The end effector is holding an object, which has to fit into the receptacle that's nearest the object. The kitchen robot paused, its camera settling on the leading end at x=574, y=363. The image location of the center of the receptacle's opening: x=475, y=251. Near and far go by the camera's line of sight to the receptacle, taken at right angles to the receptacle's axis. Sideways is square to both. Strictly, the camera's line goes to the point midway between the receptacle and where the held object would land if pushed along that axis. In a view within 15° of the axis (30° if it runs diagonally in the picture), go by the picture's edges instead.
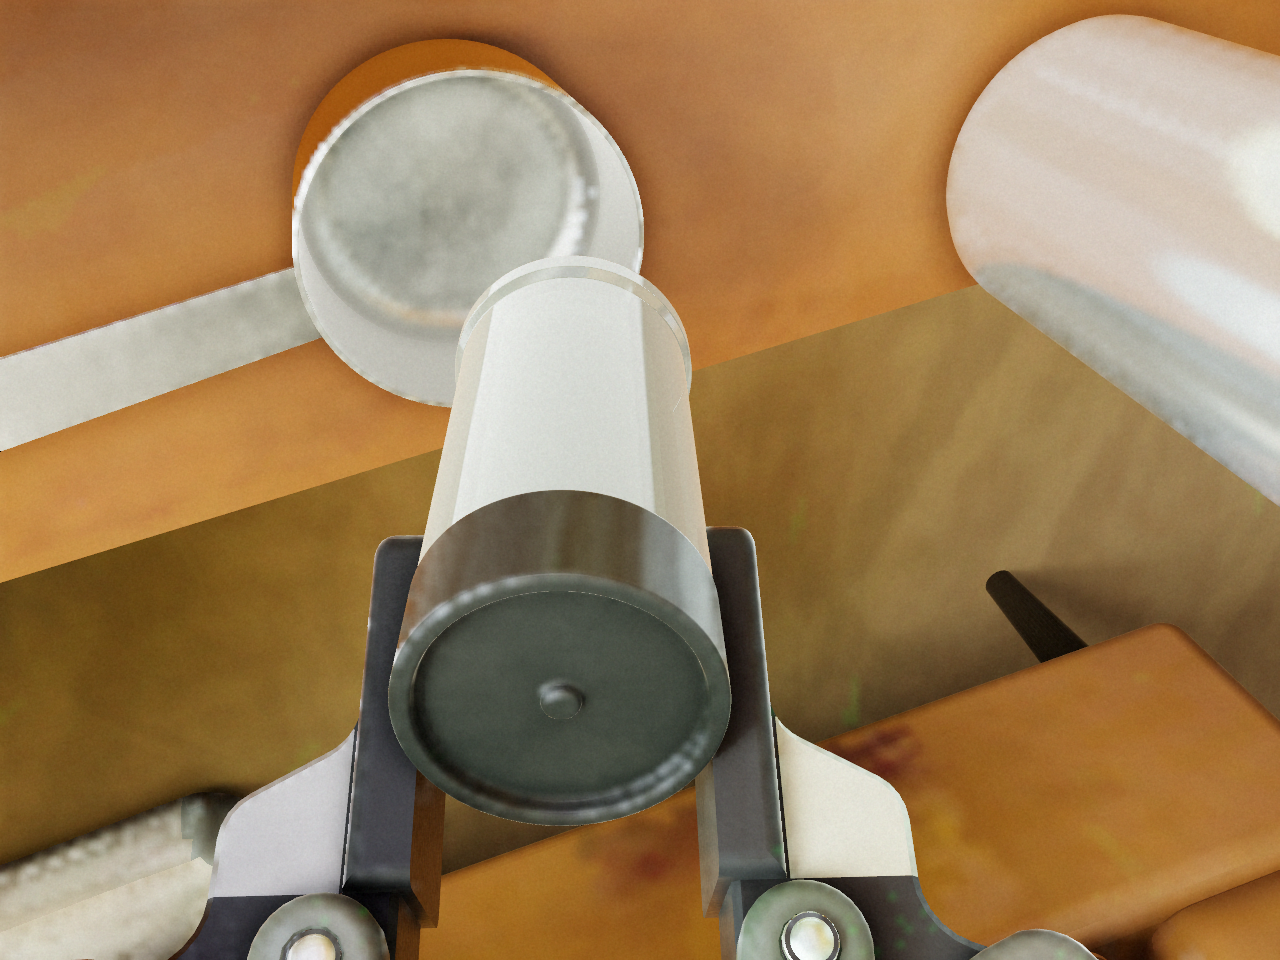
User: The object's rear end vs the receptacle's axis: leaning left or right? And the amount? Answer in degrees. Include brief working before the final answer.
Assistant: Leading end at x=574, y=363
50 mm back along its center line: x=565, y=578
If it were straight, that would be at x=679, y=562
The difference has a component of 109.2 px left
At about 9.34 px/mm, that's 109.2 / 9.34 = 11.7 mm
Its rear end leans asin(11.7 / 50) = 14° that way, so its leading end points right
So: 14° left
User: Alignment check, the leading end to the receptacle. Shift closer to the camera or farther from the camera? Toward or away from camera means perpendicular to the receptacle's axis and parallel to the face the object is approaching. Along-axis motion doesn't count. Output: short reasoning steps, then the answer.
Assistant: Leading end at x=574, y=363, receptacle at x=475, y=251
Gap along the axis ≈ 25.5 mm
Pushed straight in, it lands at x=538, y=295
Its miss has a component of 67.1 px farther from the camera
Scale that way ≈ 5.95 px/mm
Offset = 67.1 / 5.95 = 11.3 mm
So: Closer
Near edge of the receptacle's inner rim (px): x=394, y=93
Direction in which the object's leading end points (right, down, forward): [-0.03, -0.54, 0.84]
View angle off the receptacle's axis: 22°
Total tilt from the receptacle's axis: 14°
